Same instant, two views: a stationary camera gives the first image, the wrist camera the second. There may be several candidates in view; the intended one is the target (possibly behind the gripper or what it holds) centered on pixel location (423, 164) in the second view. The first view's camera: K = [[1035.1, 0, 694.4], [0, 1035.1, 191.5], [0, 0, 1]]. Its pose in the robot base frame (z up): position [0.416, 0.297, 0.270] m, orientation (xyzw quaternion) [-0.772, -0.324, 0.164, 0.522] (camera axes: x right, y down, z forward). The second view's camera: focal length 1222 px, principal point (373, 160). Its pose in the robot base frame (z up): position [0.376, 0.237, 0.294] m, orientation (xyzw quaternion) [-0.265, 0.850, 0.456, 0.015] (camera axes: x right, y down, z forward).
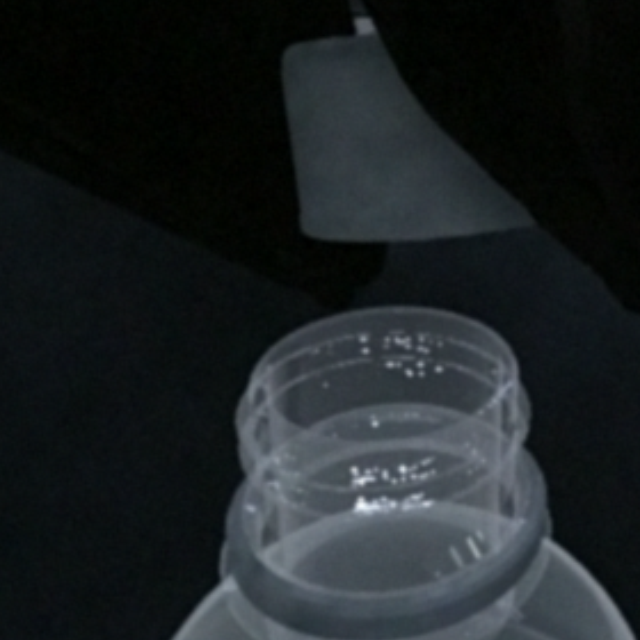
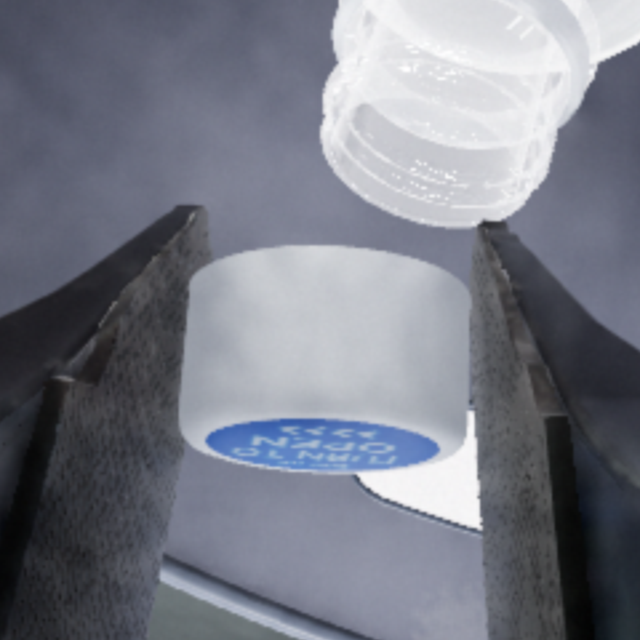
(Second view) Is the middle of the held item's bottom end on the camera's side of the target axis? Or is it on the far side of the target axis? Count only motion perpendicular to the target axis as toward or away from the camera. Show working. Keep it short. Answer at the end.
The second view: leading end at (329, 297), target at (423, 164)
The first view: leading end at (476, 205), target at (388, 369)
Let g be the gap along the axis, d the offset away from the second view's camera, and s the offset to the right in the second view
s ≈ -5.3 mm
In the second view it looks 17.1 mm out along the axis: 0.81 g + 0.59 d + 0.01 s = 17.1
In the first view it looks 8.5 mm across the axis (right is positive): 0.67 d - 0.75 s = 8.5
Solving: g = 16.3 mm, d = 6.8 mm
Answer: far side
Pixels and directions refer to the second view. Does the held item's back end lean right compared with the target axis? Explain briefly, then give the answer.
Leading end at (329, 297)
10 mm back along its center line: (325, 386)
If it were straight, that would be at (302, 376)
The difference has a component of 25.1 px right
At about 9.43 px/mm, that's 25.1 / 9.43 = 2.7 mm
Its back end leans asin(2.7 / 10) = 16° that way, so its leading end points left
Answer: yes
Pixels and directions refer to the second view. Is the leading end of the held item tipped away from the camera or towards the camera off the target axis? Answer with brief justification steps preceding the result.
If it were straight, the held item would be seen about 61° from end-on
It's seen about 71° from end-on
Its back end leans 71 - 61 = 10° away from the camera, so its leading end points towards the camera
Answer: towards
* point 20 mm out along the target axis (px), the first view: (380, 179)
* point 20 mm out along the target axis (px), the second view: (376, 312)
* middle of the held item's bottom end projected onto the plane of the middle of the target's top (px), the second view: (369, 182)
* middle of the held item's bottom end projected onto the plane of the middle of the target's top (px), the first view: (476, 352)
